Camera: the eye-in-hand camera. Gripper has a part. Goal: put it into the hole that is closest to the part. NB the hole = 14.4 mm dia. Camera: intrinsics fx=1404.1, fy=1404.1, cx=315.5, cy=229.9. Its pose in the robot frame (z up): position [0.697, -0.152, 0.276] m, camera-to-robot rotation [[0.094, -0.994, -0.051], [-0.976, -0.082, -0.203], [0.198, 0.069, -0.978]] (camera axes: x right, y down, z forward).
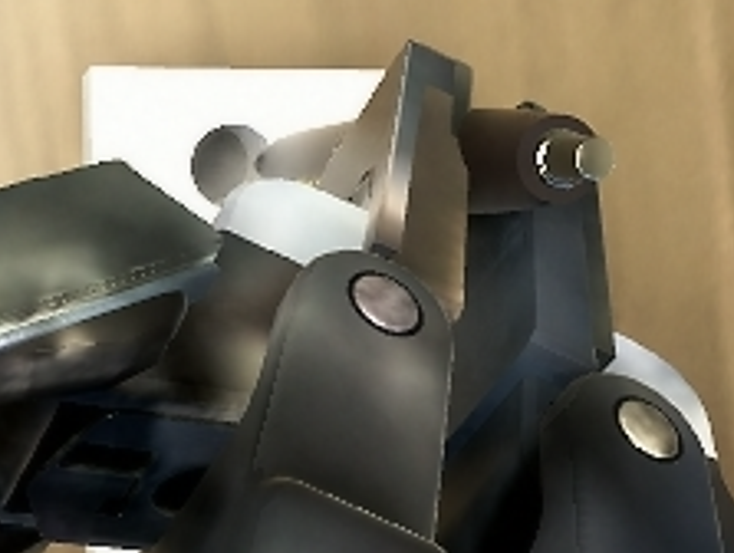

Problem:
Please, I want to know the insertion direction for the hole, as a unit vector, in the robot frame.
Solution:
[0.00, 0.00, -1.00]
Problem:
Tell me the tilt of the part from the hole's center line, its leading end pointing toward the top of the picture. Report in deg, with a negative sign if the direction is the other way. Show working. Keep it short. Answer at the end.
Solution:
Leading end at (270, 164)
50 mm back along its center line: (334, 163)
If it were straight, that would be at (332, 173)
The difference has a component of 9.8 px toward the top of the picture
At about 7.54 px/mm, that's 9.8 / 7.54 = 1.3 mm
Its rear end leans asin(1.3 / 50) = 1° that way, so its leading end points toward the bottom of the picture
Answer: -1
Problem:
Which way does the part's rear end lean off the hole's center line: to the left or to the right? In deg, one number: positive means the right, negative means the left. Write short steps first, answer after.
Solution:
Leading end at (270, 164)
50 mm back along its center line: (334, 163)
If it were straight, that would be at (332, 173)
The difference has a component of 1.5 px to the right
At about 7.37 px/mm, that's 1.5 / 7.37 = 0.2 mm
Its rear end leans asin(0.2 / 50) = 0° that way
Answer: 0
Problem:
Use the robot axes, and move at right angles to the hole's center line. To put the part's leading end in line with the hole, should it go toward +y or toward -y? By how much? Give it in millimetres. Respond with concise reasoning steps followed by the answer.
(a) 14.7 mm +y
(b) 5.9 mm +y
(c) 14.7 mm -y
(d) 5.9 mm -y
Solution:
Move to the right ≈ -5.9 mm, along [0.10, -1.00, 0.00]
Move toward the bottom of the picture ≈ 0.4 mm, along [-1.00, -0.10, 0.00]
y: -5.9 × -1.0 + 0.4 × -0.1 = 5.9 mm
Answer: b
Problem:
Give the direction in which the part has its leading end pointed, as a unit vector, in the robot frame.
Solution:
[-0.03, 0.00, -1.00]
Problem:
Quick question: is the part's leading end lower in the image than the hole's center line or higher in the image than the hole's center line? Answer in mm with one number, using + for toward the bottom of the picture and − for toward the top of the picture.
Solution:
-0.4
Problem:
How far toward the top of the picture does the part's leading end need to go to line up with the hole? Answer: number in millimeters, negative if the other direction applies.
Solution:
-0.4
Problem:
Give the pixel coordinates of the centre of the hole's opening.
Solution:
(233, 166)
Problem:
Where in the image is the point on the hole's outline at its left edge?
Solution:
(190, 166)
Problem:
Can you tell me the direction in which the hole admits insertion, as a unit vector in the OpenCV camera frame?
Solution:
[-0.20, -0.07, 0.98]
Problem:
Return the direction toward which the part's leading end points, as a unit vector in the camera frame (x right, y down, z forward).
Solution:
[-0.20, -0.04, 0.98]
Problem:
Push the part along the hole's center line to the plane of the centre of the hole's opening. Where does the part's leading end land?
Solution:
(268, 164)
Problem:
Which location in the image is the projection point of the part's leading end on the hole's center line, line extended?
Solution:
(235, 166)
